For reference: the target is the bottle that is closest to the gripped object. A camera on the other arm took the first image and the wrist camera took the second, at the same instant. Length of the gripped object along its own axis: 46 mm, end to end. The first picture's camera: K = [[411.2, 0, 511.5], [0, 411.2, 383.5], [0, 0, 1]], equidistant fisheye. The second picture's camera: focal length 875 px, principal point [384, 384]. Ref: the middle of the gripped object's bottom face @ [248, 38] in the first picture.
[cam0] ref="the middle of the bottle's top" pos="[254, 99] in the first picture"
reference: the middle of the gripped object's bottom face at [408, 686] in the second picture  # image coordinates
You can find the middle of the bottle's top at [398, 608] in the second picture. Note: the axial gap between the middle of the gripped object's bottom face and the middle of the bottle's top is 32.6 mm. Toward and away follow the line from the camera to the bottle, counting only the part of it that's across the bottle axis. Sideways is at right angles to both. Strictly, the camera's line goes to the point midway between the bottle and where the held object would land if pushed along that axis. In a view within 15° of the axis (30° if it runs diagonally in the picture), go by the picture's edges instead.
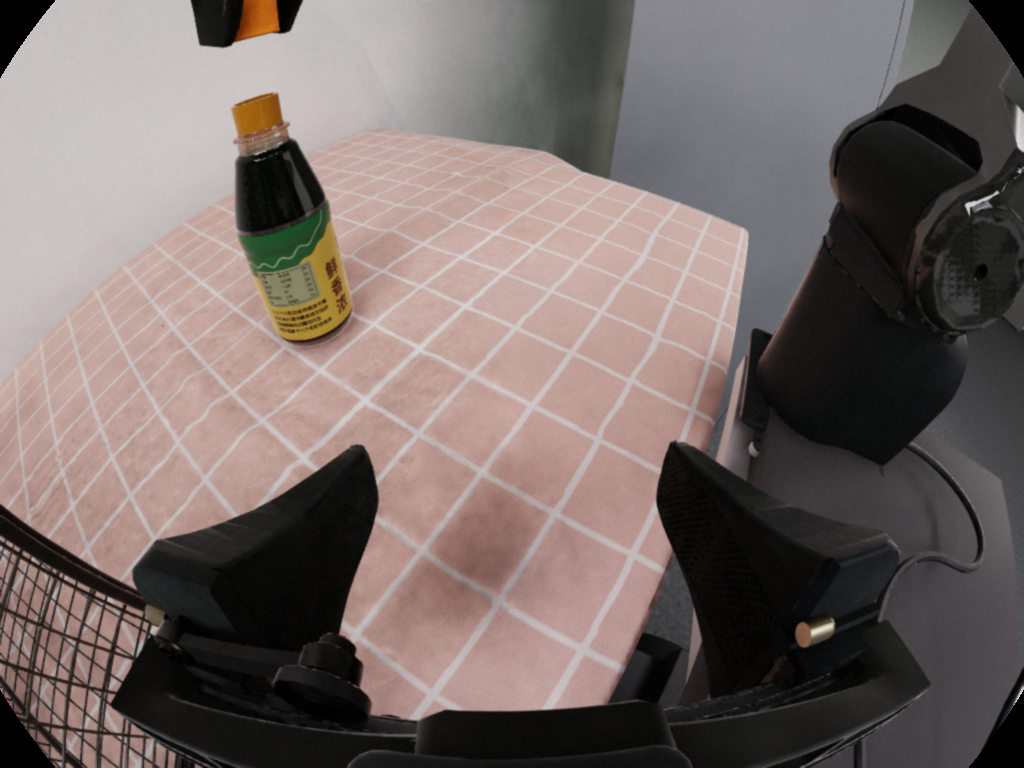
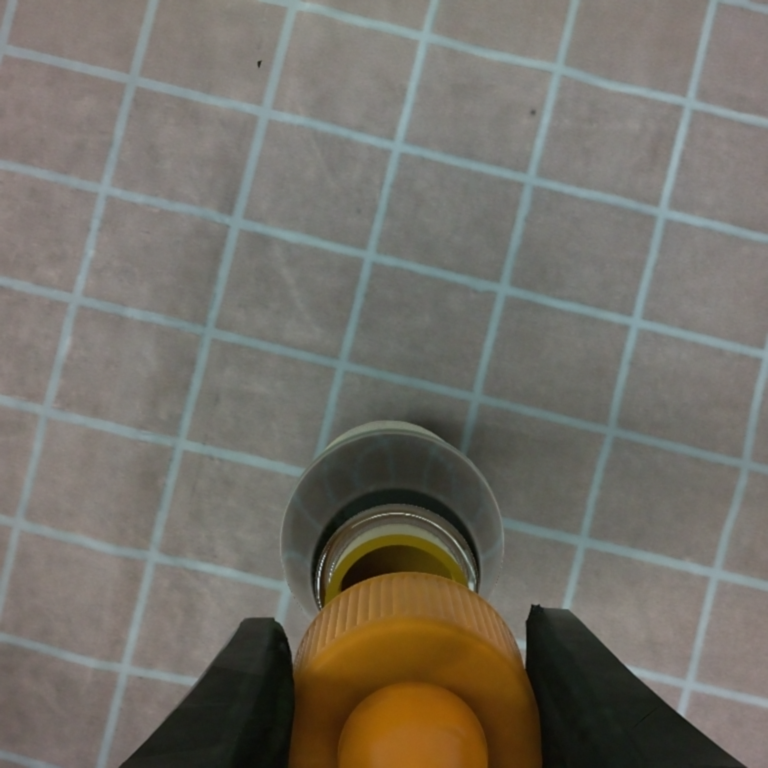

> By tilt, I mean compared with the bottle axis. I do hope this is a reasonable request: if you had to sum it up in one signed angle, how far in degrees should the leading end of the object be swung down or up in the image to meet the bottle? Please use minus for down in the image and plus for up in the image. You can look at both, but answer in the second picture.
-3°
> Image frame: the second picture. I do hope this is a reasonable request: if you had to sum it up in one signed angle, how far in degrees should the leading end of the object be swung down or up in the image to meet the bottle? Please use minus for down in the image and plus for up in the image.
-3°
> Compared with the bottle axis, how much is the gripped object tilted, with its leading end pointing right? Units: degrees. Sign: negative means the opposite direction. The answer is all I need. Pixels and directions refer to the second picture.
0
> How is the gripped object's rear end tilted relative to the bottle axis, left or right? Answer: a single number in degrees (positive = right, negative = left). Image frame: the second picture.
0
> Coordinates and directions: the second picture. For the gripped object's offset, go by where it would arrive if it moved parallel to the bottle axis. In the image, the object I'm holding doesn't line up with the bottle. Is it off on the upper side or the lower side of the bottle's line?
lower
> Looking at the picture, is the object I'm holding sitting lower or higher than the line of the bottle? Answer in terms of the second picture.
lower
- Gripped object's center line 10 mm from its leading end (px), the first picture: [246, 19]
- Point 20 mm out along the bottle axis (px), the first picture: [247, 63]
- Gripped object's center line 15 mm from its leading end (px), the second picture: [412, 736]
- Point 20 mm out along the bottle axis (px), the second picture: [401, 641]
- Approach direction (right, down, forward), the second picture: [-0.01, 0.01, 1.00]
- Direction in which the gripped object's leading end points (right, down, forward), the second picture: [-0.01, -0.04, 1.00]
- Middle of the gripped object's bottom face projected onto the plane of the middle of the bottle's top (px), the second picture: [401, 622]
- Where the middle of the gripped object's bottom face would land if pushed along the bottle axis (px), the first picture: [257, 98]
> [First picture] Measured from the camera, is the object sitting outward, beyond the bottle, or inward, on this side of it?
Inward
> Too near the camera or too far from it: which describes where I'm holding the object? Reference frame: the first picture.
Too near the camera.
